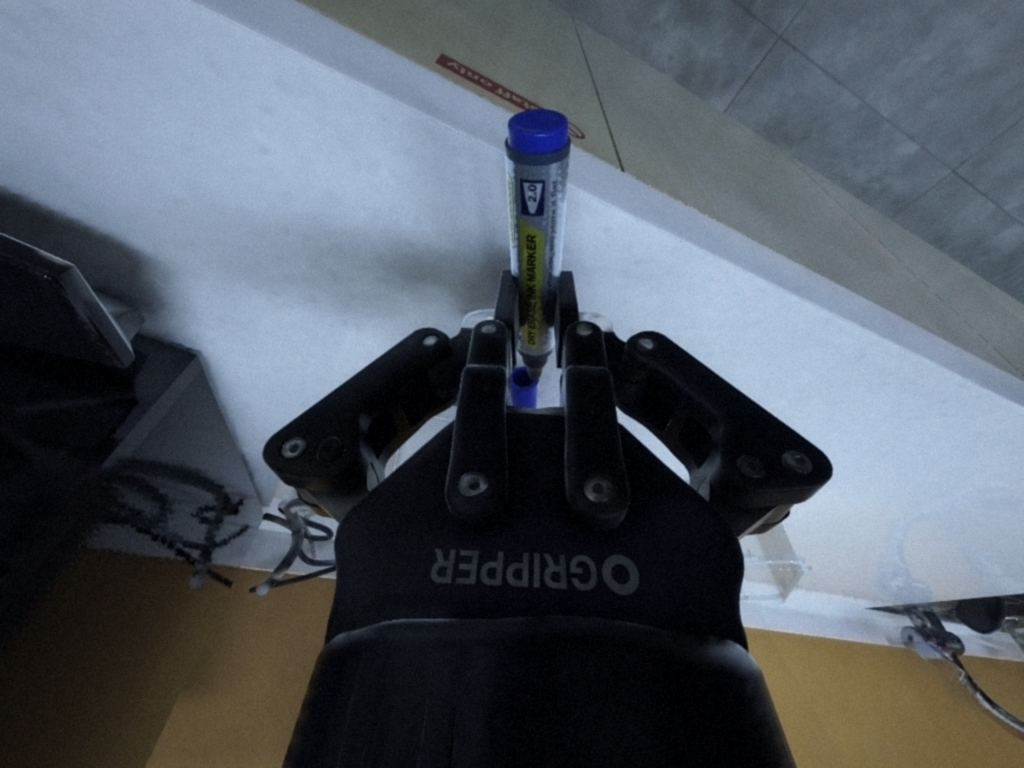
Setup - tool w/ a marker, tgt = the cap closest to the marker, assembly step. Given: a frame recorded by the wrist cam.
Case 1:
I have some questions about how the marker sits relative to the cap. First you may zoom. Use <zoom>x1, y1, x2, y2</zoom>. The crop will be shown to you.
<zoom>480, 350, 590, 460</zoom>
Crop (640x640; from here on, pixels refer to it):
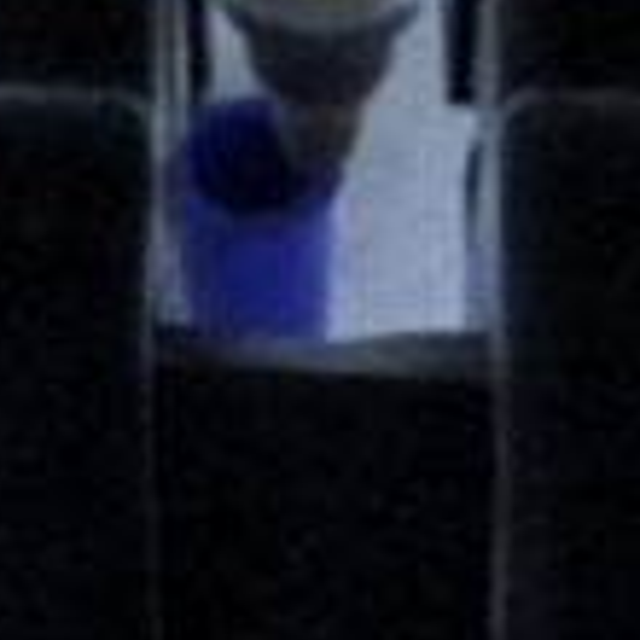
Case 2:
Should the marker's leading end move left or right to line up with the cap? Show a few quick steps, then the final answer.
Leading end at (318, 186), cap at (253, 164)
Gap along the axis ≈ 10.4 mm
Pushed straight in, it lands at (317, 252)
Its miss has a component of 64.0 px right
Scale that way ≈ 10.03 px/mm
Offset = 64.0 / 10.03 = 6.4 mm
Answer: Left
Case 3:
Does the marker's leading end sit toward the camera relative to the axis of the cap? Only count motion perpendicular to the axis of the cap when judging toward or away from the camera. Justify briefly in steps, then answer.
Leading end at (318, 186), cap at (253, 164)
Gap along the axis ≈ 10.4 mm
Pushed straight in, it lands at (317, 252)
Its miss has a component of 88.8 px toward the camera
Scale that way ≈ 7.87 px/mm
Offset = 88.8 / 7.87 = 11.3 mm
Answer: Yes
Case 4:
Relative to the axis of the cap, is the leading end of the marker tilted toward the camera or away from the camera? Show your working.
If it were straight, the marker would be seen about 39° from end-on
It's seen about 35° from end-on
Its back end leans 39 - 35 = 4° toward the camera, so its leading end points away from the camera
Answer: Away
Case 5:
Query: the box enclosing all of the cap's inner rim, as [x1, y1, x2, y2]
[185, 113, 320, 216]
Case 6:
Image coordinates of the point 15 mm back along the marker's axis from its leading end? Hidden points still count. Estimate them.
(319, 89)
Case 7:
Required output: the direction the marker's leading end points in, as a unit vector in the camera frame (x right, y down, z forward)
[0.04, 0.57, 0.82]
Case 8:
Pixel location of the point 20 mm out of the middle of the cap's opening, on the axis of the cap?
(250, 28)
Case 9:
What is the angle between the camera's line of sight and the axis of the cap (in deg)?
39
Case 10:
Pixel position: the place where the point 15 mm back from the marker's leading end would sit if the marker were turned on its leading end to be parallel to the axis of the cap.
(320, 80)
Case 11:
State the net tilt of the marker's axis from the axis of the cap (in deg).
4
